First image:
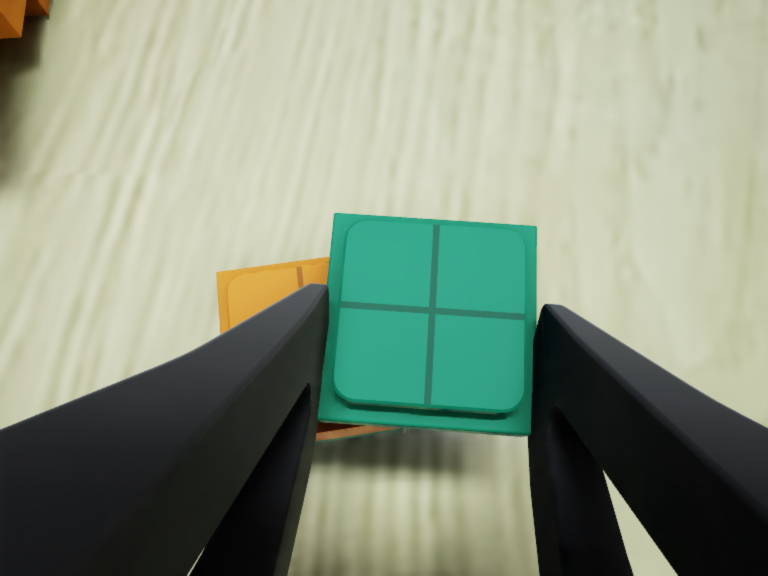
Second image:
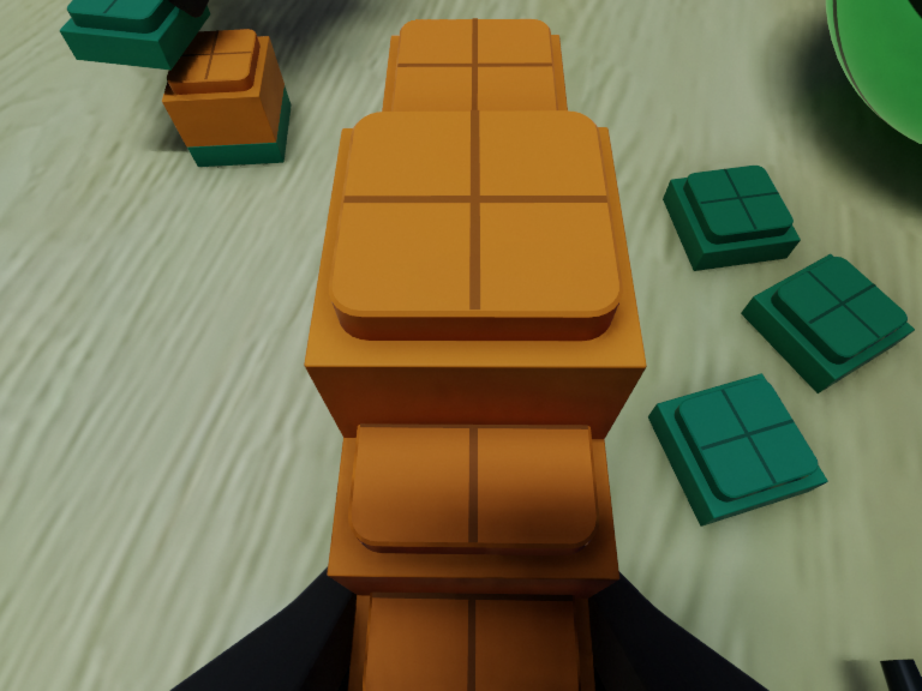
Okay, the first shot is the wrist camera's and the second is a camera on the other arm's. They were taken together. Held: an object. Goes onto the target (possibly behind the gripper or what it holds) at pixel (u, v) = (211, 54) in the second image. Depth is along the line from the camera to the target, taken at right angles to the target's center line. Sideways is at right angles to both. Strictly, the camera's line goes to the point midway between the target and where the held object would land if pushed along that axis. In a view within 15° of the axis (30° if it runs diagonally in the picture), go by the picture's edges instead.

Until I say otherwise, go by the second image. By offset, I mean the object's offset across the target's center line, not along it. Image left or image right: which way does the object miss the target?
Image left

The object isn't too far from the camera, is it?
Yes, it is.

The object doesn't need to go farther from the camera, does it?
No, it doesn't.

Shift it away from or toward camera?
Toward

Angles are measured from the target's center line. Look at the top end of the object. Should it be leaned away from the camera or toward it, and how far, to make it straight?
Toward the camera, 1.7 degrees

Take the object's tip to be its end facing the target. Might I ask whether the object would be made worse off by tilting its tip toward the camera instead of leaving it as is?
Yes

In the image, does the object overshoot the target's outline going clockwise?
Yes.

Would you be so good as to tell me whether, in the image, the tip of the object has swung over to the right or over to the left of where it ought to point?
It has swung 2.1° over to the left.
